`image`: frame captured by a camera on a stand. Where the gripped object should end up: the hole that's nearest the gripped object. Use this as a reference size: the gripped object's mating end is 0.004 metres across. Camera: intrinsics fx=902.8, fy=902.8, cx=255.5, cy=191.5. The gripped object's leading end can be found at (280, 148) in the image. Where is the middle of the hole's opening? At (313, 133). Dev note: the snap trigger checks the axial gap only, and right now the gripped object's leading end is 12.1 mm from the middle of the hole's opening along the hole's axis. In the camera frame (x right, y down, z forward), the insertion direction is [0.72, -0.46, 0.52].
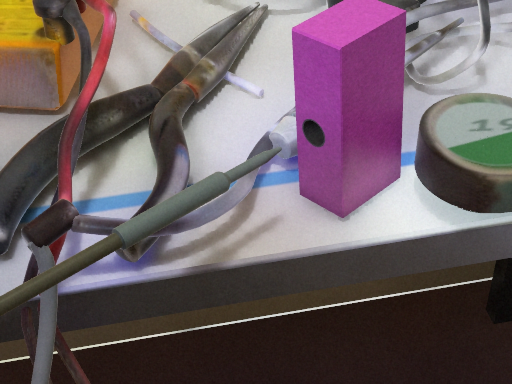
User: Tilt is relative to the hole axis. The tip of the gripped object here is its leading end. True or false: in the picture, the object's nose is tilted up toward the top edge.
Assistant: False
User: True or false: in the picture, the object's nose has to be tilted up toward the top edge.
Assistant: True
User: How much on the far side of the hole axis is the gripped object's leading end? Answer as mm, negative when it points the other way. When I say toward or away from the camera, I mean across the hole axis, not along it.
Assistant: 4
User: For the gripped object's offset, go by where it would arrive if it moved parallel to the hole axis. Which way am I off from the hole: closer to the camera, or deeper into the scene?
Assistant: Deeper into the scene.
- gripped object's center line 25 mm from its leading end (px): (226, 178)
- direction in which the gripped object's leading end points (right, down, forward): [0.73, -0.43, 0.53]
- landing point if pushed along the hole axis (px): (305, 133)
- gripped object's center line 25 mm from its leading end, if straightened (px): (227, 181)
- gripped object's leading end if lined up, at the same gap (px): (289, 148)
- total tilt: 2 deg
